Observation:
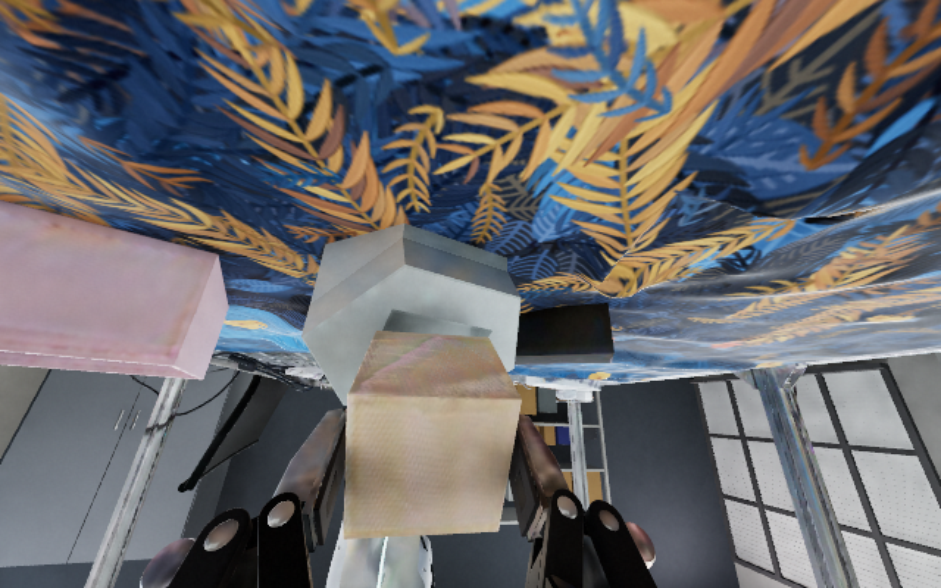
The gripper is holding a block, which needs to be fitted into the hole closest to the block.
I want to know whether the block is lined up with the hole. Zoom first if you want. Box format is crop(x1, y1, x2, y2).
crop(260, 220, 550, 510)
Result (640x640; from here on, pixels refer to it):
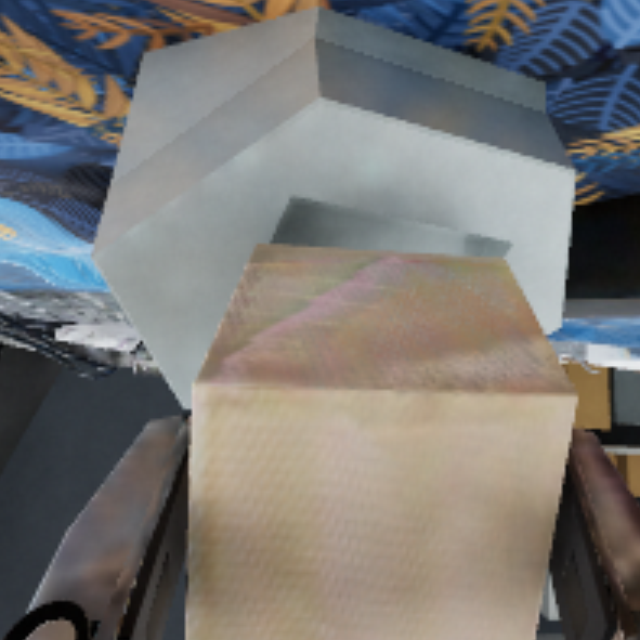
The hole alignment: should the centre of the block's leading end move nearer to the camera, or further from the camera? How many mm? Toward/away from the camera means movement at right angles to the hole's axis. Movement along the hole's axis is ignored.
0 mm
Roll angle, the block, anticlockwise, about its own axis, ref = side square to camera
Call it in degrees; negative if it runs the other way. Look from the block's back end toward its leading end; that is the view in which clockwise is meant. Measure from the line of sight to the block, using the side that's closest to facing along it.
-6
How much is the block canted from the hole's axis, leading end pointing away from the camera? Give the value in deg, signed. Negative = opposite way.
+26
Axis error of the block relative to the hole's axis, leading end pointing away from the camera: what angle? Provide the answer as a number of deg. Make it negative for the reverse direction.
+26
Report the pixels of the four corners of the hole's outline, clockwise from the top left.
(291, 195), (514, 242), (417, 375), (218, 356)
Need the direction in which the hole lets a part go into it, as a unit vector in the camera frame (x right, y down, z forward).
[-0.22, -0.63, 0.74]
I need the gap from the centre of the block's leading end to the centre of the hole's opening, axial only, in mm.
20 mm
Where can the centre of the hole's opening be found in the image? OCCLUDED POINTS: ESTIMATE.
(364, 300)
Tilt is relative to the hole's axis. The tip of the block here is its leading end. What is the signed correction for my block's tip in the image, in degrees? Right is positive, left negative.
-3°
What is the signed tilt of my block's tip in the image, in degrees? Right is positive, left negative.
3°
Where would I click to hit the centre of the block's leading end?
(373, 363)
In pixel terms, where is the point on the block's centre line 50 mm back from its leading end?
(376, 516)
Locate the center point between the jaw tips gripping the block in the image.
(379, 428)
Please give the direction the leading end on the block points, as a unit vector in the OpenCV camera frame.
[-0.14, -0.24, 0.96]
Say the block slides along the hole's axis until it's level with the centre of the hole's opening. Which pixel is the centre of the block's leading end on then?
(365, 300)
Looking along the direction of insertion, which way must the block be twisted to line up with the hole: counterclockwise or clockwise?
clockwise
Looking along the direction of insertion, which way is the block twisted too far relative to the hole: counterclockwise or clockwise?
counterclockwise
